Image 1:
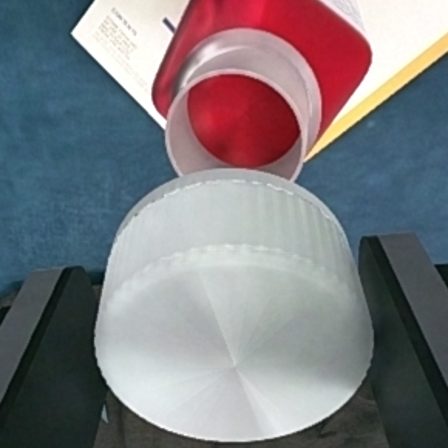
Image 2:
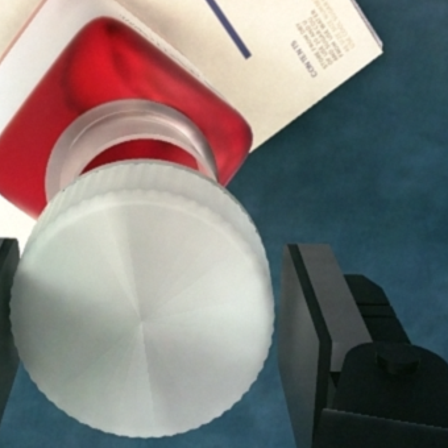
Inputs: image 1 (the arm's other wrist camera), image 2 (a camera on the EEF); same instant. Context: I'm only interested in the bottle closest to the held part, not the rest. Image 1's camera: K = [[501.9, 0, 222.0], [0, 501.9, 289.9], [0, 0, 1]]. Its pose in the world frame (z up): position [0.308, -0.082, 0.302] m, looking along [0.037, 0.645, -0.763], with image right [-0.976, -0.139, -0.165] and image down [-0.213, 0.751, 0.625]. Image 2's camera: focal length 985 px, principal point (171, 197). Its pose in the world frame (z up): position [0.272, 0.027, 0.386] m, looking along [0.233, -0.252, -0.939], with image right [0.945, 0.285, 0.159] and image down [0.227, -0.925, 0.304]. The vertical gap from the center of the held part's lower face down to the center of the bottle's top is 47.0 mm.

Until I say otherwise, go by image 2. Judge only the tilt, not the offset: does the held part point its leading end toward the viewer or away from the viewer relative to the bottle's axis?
Away
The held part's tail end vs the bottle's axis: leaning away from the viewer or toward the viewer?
Toward
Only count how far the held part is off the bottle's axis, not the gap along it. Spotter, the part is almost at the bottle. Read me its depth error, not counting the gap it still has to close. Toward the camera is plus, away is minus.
+6 mm
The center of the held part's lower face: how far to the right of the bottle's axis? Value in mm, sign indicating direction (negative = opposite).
-4
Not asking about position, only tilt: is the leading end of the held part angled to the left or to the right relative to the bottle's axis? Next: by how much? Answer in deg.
8 deg right
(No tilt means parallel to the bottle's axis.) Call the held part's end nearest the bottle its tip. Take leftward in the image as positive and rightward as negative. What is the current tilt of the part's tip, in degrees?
-8°
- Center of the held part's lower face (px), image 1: (231, 277)
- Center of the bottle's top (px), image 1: (234, 144)
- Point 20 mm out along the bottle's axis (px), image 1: (220, 183)
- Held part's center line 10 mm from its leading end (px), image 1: (232, 317)
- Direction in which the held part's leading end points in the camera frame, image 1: [0.00, -0.64, 0.77]
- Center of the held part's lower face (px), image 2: (146, 277)
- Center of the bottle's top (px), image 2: (143, 211)
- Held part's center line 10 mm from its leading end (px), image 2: (144, 300)
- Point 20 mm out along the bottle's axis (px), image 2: (157, 244)
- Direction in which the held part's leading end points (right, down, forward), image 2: [0.01, -0.28, 0.96]
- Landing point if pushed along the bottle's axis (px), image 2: (116, 193)
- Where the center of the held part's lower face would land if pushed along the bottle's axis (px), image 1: (260, 160)
